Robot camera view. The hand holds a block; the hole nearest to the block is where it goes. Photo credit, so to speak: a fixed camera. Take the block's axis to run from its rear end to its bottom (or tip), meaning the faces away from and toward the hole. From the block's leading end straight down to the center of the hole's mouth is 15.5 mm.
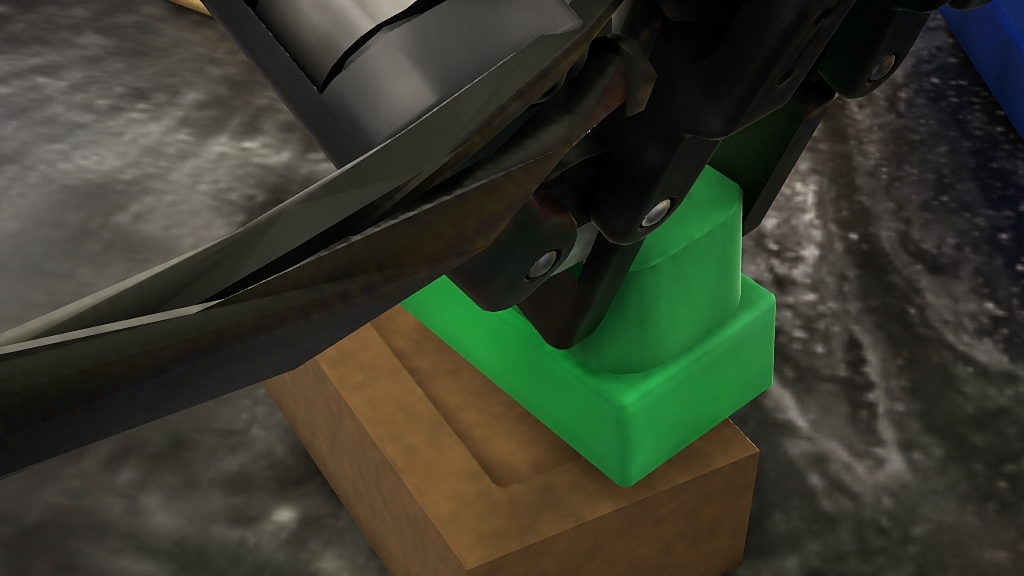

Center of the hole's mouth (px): (489, 339)
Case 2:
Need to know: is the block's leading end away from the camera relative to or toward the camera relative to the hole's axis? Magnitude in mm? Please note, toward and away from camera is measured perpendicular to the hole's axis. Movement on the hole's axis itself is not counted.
14.8 mm toward
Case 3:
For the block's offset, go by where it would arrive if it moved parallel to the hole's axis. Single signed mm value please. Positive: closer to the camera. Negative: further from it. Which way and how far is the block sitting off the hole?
14.8
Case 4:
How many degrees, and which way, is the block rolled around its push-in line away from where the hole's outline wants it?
10.0° counterclockwise.
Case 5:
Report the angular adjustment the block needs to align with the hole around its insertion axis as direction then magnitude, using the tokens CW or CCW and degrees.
CW 10.0
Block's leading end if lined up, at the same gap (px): (490, 269)
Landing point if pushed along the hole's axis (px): (559, 400)
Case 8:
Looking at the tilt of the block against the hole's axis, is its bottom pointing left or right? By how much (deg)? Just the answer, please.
5.7° right
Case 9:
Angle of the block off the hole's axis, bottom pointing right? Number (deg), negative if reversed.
5.7
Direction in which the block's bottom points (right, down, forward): [0.08, 0.73, 0.68]
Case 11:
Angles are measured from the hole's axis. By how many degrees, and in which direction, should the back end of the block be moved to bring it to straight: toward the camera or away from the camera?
4.3°, away from the camera
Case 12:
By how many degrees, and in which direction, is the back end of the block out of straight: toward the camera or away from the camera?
4.3°, toward the camera
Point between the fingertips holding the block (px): (616, 241)
